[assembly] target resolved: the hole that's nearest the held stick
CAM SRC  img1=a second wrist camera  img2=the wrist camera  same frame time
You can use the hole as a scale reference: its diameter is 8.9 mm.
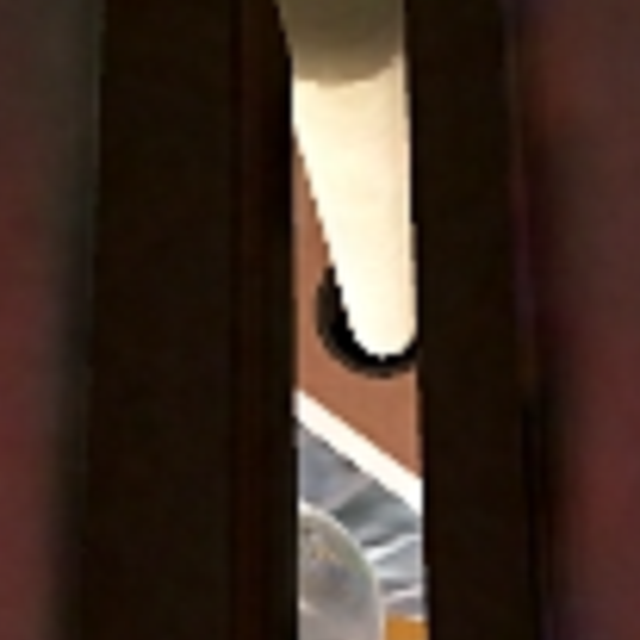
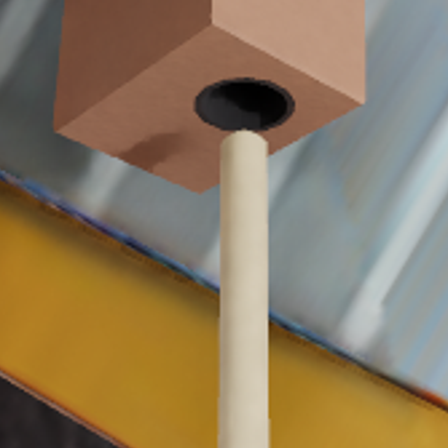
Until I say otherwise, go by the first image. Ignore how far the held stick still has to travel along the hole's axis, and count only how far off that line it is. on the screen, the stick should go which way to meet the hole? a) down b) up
b
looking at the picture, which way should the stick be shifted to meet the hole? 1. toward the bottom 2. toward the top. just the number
2
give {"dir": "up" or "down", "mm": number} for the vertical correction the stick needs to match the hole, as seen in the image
{"dir": "up", "mm": 1.6}
